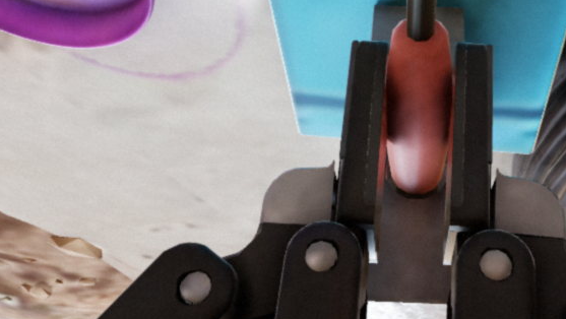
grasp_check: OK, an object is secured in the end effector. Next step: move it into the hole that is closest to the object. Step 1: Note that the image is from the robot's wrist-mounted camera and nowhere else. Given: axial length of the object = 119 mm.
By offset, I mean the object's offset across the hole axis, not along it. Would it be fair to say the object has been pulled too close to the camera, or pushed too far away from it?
pulled
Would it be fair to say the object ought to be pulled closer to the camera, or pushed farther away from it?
pushed
